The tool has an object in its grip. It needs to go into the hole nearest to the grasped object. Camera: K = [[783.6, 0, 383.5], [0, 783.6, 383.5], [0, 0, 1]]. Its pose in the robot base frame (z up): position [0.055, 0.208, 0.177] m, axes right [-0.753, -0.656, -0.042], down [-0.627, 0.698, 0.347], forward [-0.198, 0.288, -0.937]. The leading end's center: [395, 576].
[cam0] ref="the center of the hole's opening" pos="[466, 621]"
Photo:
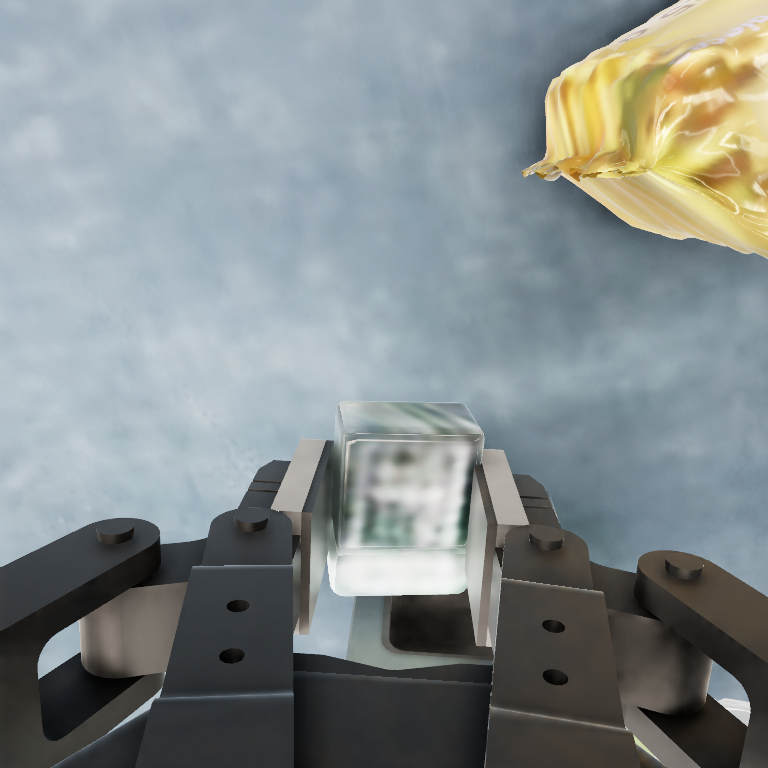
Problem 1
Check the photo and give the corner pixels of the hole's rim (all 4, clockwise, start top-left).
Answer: [391, 586], [535, 596], [550, 661], [388, 649]
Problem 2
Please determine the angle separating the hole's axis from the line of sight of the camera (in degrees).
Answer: 53°
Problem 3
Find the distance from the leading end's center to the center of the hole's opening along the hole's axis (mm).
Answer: 11 mm
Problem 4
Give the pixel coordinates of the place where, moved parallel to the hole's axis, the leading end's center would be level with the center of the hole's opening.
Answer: [392, 622]
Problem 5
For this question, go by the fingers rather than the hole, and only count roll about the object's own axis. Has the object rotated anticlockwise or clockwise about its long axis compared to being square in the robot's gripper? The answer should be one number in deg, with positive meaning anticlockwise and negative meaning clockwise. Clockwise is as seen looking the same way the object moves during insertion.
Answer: 10
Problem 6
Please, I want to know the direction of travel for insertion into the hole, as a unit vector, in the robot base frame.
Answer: [-0.62, 0.79, 0.00]
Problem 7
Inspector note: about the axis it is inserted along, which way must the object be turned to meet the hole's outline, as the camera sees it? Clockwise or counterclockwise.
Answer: clockwise
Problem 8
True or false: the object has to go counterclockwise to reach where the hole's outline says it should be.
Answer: False.
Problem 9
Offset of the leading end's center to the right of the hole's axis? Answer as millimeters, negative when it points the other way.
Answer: -16
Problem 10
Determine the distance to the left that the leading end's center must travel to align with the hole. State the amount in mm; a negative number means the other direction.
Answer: -16
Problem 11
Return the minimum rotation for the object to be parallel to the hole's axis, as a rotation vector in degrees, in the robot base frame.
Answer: [0, 0, 1]
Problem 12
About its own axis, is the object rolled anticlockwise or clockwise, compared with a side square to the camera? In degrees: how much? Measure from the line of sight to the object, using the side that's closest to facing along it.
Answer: Anticlockwise, 11°
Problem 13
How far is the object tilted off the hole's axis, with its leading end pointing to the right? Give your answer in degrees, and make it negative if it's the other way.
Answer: -1
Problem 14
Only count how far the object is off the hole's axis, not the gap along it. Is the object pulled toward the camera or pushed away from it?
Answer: pulled
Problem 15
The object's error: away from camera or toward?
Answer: Toward the camera.
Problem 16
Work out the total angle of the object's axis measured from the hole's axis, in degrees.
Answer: 1°
